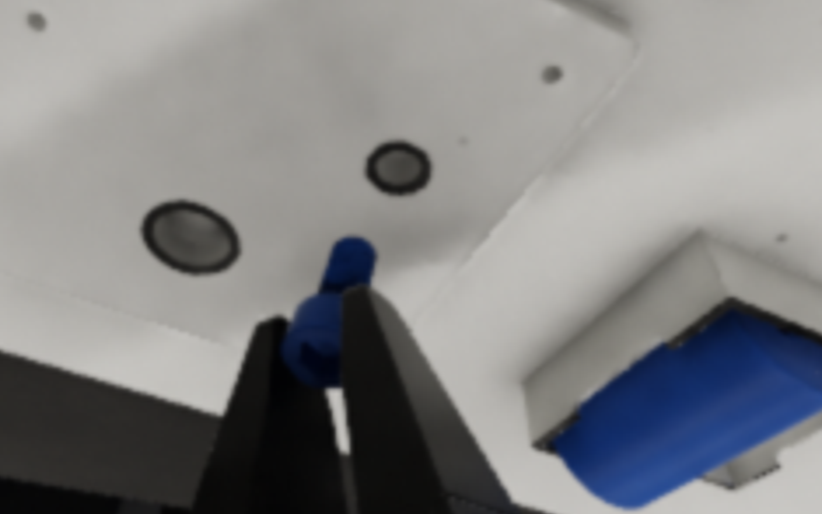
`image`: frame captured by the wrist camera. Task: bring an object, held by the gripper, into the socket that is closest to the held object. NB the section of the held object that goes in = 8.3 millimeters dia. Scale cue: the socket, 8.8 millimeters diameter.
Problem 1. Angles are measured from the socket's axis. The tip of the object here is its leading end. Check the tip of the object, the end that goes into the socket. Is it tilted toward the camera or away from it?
Away from it
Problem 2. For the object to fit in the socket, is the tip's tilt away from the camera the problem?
Yes
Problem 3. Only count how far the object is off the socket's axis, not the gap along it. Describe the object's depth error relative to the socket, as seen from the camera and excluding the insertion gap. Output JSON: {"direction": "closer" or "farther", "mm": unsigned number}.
{"direction": "farther", "mm": 7.4}
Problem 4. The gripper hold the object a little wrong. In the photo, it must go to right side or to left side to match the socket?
Right side
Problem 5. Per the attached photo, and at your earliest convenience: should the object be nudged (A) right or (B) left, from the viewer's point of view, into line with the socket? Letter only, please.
A
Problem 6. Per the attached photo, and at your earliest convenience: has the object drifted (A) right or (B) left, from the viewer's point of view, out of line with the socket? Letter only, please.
B
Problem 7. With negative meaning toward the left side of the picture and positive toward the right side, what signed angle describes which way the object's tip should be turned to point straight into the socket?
-6°
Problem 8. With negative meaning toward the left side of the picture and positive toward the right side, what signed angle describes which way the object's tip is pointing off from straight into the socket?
+6°
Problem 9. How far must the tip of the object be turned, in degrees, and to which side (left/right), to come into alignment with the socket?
6 degrees, left
